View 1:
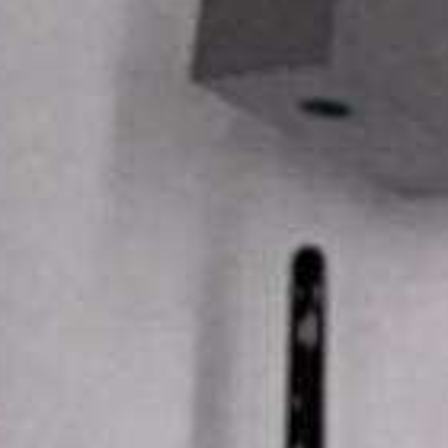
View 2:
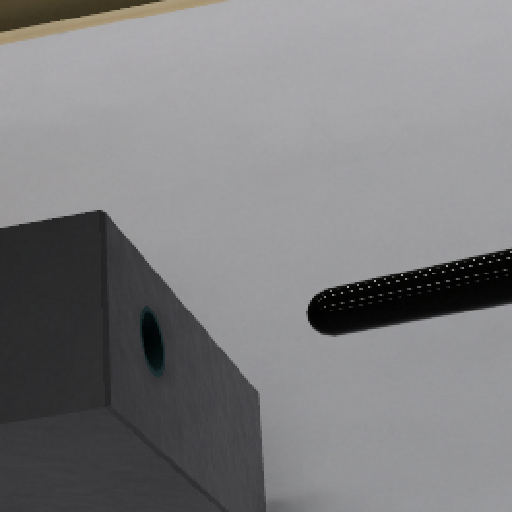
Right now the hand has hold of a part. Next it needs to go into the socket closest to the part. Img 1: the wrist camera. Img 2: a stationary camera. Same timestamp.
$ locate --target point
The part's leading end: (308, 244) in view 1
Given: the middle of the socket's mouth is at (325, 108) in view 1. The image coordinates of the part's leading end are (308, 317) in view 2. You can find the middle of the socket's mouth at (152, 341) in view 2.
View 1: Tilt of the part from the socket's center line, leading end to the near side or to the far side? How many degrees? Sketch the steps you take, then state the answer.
If it were straight, the part would be seen about 79° from end-on
It's seen about 80° from end-on
Its rear end leans 80 - 79 = 1° to the far side, so its leading end points to the near side
Final answer: Near side, 1°
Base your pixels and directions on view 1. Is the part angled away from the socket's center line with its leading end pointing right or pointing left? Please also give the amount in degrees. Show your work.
Leading end at (308, 244)
20 mm back along its center line: (306, 386)
If it were straight, that would be at (289, 385)
The difference has a component of 16.7 px right
At about 6.98 px/mm, that's 16.7 / 6.98 = 2.4 mm
Its rear end leans asin(2.4 / 20) = 7° that way, so its leading end points left
Final answer: Left, 7°
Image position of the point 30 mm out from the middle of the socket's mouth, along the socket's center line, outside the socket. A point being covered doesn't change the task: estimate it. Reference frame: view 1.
(296, 322)
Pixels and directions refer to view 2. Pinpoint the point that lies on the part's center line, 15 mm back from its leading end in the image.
(434, 291)
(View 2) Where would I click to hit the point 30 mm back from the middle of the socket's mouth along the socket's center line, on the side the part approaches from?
(401, 300)
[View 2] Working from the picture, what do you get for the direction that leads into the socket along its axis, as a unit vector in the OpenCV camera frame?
[-0.98, 0.15, 0.13]
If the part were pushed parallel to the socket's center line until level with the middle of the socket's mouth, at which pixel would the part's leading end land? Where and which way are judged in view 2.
(153, 343)
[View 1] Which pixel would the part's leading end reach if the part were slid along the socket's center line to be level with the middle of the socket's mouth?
(327, 109)
